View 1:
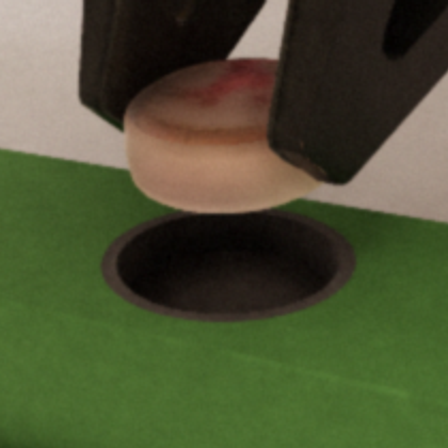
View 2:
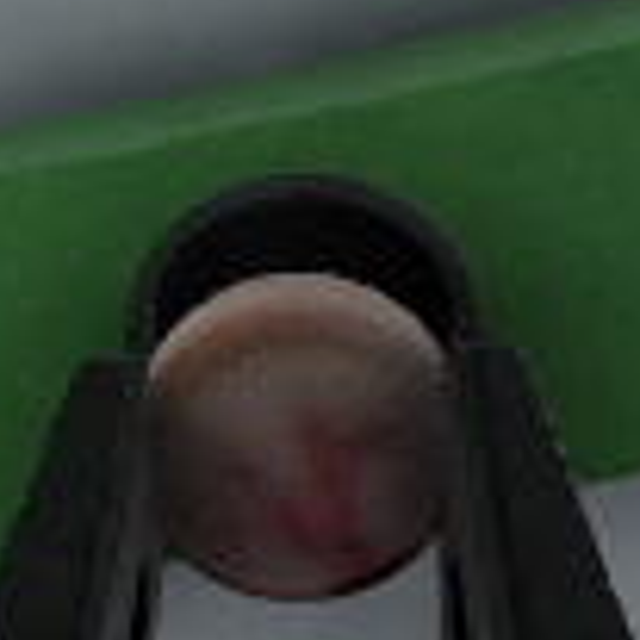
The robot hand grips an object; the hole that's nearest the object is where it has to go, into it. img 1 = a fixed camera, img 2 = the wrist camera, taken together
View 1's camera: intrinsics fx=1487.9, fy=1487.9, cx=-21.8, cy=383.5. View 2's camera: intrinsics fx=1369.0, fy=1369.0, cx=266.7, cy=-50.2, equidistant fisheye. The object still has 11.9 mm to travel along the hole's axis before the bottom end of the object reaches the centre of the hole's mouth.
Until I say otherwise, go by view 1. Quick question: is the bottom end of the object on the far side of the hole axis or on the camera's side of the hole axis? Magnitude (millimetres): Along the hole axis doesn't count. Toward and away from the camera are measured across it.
Far side, 1 mm
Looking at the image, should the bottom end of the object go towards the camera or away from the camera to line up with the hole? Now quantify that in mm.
Towards, 1 mm
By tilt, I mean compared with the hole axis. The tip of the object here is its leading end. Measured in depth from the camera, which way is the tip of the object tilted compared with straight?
Away from the camera
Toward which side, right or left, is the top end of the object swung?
left
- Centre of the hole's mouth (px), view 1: (226, 259)
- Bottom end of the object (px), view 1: (235, 169)
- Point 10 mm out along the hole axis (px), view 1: (225, 188)
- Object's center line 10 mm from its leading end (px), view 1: (230, 95)
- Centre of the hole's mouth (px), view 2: (302, 344)
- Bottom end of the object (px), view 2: (299, 417)
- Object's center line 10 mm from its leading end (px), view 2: (298, 464)
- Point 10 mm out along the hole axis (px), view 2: (300, 388)
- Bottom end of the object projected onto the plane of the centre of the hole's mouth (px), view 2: (302, 363)
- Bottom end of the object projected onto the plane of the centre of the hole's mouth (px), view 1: (235, 254)
